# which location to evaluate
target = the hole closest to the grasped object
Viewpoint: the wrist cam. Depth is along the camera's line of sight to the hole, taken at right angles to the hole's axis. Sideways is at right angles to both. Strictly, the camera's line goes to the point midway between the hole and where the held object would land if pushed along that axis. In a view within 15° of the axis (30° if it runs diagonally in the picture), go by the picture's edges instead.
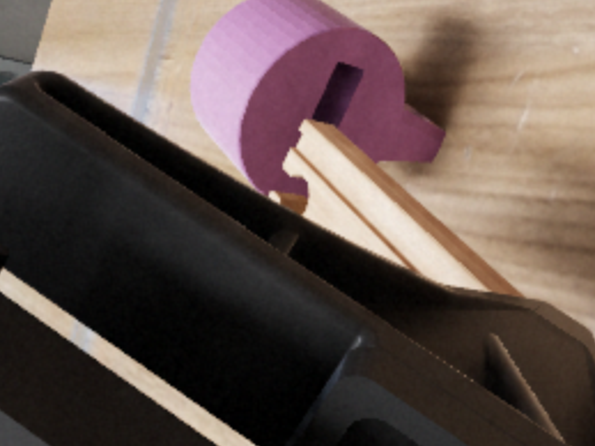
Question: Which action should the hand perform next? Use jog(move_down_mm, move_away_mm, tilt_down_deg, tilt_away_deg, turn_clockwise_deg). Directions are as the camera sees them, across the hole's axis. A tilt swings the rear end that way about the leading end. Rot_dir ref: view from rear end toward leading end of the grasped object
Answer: jog(-21.2, 15.9, -1, -1, 1)
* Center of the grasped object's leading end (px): (291,179)
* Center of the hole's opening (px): (327,118)
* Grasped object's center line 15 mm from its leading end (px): (316,206)
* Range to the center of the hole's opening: 27.7 cm
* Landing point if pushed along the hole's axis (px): (255,141)
